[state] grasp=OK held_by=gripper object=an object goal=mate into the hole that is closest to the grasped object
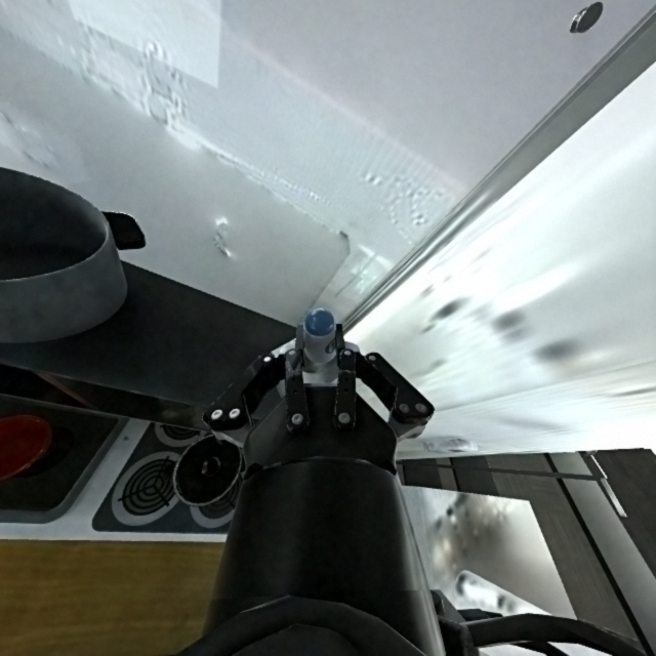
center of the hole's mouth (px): (312, 358)
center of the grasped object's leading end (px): (321, 350)
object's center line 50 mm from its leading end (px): (319, 321)
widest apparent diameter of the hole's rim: 32 px
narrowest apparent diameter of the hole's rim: 27 px
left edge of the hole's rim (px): (295, 359)
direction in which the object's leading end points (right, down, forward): [0.00, 0.62, 0.79]
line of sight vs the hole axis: 35°
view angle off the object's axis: 32°
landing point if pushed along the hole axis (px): (321, 353)
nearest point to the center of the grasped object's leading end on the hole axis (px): (311, 355)
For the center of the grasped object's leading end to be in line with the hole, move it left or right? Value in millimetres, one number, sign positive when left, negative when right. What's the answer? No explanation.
10
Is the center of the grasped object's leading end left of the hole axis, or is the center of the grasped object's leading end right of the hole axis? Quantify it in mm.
right, 10 mm
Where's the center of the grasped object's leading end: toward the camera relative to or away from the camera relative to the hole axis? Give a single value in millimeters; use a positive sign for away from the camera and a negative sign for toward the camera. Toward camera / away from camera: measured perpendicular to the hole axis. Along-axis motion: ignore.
7
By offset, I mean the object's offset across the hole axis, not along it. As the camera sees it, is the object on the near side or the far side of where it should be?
the far side
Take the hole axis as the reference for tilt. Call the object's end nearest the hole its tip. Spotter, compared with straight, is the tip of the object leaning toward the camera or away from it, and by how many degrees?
Away from the camera, 6°
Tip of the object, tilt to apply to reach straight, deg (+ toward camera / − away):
6°
